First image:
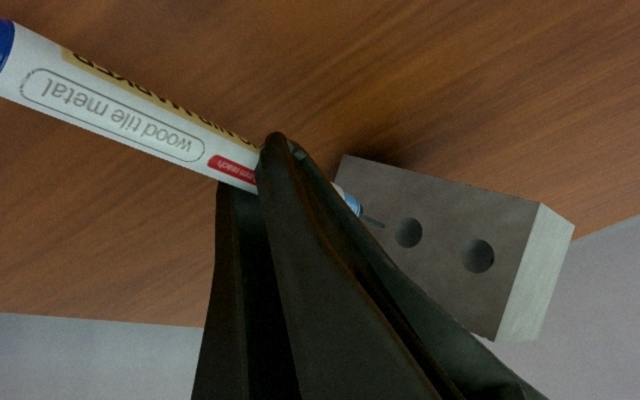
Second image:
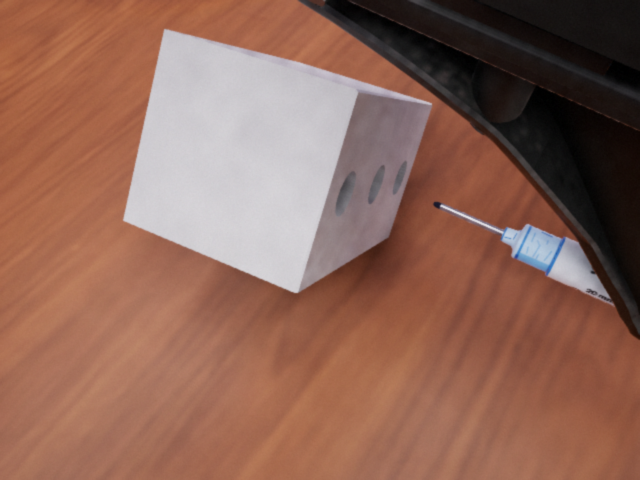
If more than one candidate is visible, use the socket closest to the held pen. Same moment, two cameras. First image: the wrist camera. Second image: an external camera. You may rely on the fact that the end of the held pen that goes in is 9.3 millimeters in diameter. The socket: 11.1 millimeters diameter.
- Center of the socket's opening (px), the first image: (408, 232)
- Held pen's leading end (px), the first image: (384, 226)
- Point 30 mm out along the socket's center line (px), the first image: (362, 219)
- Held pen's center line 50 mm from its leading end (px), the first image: (292, 186)
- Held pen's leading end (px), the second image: (433, 203)
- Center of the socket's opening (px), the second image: (376, 184)
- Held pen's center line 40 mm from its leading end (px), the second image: (583, 268)
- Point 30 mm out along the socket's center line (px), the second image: (484, 223)
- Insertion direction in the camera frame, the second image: [-0.89, -0.35, 0.28]
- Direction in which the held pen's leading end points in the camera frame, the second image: [-0.87, -0.42, 0.28]
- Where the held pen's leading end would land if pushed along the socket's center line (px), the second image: (377, 183)
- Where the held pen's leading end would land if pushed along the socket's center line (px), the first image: (406, 233)
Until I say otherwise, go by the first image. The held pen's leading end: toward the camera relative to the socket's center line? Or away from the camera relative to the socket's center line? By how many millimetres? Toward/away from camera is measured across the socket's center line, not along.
Away, 0.5 mm
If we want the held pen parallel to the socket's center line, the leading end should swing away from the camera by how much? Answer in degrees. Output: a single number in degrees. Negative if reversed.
-1
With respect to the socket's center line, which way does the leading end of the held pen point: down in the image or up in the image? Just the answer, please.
Down
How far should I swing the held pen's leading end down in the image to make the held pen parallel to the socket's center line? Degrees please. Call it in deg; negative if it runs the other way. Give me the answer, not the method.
-4
